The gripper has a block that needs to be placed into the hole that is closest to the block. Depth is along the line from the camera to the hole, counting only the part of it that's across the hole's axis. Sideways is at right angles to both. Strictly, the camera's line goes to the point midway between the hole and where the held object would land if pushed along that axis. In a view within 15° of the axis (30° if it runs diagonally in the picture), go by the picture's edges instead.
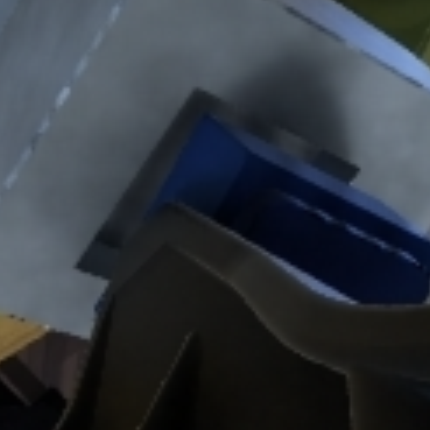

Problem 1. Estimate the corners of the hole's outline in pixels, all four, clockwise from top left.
[195, 86], [361, 168], [242, 326], [73, 268]
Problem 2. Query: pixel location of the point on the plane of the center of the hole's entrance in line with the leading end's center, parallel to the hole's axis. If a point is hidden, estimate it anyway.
[221, 220]
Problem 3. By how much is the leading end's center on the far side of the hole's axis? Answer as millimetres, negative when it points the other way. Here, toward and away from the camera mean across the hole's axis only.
1
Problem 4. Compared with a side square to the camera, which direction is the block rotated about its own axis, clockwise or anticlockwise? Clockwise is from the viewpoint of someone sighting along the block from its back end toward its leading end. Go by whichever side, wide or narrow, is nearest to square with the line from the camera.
anticlockwise
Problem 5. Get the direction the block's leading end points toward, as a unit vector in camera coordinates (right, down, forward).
[-0.27, -0.30, 0.92]
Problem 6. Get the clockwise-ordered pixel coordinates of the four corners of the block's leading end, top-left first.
[203, 110], [383, 202], [276, 383], [92, 310]
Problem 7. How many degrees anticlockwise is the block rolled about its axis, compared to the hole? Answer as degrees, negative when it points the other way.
0
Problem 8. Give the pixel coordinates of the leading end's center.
[242, 254]
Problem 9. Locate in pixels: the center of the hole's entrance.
[221, 217]
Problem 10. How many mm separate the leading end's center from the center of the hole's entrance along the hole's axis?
9 mm
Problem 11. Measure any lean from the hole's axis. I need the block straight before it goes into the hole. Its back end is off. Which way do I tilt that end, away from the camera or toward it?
Away from the camera.
